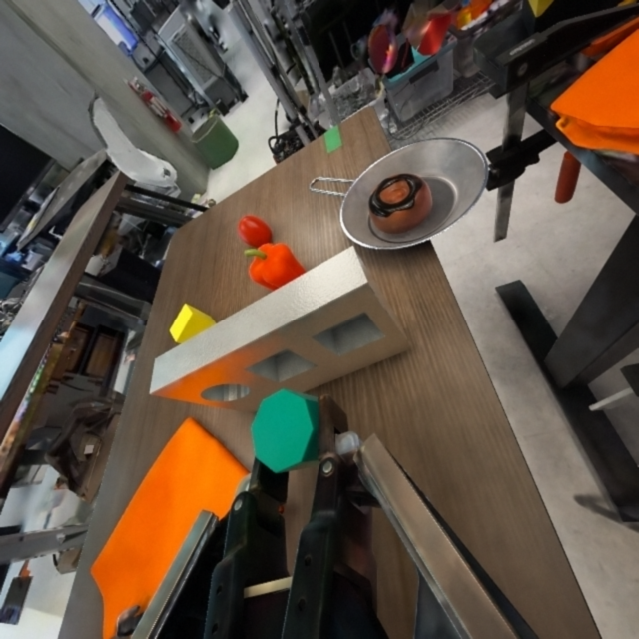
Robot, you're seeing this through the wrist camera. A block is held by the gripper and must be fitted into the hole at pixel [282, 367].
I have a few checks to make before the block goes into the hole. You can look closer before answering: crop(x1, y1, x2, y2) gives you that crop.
crop(170, 250, 390, 470)
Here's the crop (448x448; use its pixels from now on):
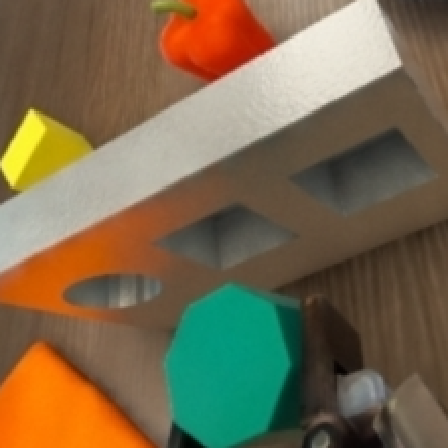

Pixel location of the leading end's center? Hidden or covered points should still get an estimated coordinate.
(251, 303)

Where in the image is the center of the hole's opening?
(228, 240)

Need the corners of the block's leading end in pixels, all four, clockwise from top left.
(182, 308), (234, 279), (310, 299), (265, 322)

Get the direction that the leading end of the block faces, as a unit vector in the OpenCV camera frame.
[-0.29, -0.78, 0.55]

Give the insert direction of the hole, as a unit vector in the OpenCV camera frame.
[-0.20, -0.81, 0.55]

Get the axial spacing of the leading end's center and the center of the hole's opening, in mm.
30.8

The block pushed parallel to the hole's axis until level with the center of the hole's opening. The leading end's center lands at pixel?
(238, 212)

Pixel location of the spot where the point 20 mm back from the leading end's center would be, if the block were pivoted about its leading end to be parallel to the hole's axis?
(262, 374)

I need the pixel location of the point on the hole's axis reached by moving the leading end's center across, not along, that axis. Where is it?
(239, 325)

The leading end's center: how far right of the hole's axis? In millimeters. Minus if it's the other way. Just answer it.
4.6

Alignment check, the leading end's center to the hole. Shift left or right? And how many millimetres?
4.6 mm left

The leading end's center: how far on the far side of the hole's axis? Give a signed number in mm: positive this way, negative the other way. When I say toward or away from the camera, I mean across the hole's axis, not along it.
-20.2

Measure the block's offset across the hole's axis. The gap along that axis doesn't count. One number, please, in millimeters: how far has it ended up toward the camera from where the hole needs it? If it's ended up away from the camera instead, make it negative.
+20.2 mm

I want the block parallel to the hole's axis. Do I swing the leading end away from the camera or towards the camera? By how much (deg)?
1° towards

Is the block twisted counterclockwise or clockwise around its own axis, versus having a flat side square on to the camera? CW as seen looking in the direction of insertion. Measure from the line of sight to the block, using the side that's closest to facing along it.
Counterclockwise

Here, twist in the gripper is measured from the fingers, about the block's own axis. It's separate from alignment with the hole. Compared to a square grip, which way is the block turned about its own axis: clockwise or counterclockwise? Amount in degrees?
2° counterclockwise

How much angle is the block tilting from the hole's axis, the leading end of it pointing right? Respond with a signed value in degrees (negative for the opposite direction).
-6

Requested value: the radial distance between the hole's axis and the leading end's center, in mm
20.7
